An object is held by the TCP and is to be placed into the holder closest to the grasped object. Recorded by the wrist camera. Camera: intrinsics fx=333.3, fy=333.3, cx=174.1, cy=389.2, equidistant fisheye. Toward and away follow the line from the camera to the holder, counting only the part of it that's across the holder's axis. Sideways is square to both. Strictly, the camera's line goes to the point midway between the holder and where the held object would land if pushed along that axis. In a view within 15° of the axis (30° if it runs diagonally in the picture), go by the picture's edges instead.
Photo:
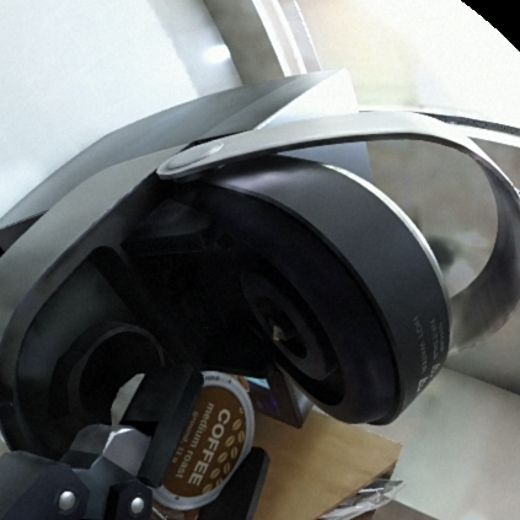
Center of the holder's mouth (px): x=123, y=381
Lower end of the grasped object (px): x=146, y=412
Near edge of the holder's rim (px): x=86, y=360
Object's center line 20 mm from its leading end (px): x=168, y=424
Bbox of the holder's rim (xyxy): [79, 331, 161, 428]
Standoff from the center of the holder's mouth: 7.8 mm
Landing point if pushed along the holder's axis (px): x=135, y=406
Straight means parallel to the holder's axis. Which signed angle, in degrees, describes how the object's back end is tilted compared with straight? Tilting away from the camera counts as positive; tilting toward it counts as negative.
-15°
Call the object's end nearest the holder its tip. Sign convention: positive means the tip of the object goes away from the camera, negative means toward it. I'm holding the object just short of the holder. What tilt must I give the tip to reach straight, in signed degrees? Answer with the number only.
-15
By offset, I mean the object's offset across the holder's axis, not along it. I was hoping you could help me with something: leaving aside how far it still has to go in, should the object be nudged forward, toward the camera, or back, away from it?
forward
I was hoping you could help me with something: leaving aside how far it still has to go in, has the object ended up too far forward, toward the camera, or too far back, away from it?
back
